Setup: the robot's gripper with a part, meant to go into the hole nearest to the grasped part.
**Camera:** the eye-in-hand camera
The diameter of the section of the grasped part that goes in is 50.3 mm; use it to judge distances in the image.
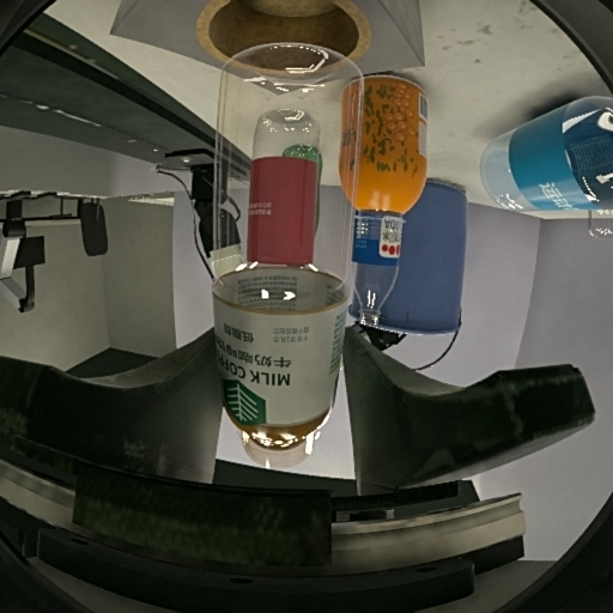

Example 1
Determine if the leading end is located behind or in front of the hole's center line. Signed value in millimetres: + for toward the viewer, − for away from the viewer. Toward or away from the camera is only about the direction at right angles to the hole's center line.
0

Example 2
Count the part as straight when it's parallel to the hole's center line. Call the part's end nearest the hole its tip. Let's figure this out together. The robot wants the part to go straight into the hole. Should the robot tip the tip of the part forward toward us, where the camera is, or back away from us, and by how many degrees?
Back away from us, 9 degrees.

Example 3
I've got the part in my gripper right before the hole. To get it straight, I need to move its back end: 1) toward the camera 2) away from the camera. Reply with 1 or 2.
1

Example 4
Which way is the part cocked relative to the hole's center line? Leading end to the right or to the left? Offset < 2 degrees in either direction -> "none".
none

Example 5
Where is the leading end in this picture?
[293, 64]

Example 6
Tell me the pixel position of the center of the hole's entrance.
[283, 37]

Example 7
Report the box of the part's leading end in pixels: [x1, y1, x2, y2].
[231, 38, 355, 83]

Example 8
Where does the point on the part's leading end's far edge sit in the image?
[290, 83]

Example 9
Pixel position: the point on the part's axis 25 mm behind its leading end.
[288, 127]

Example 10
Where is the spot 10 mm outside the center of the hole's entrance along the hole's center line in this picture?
[281, 57]

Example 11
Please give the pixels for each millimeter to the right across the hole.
2.7

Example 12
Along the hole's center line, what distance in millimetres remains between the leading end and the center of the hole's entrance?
13 mm

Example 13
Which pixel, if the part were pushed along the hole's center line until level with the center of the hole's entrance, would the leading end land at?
[295, 38]
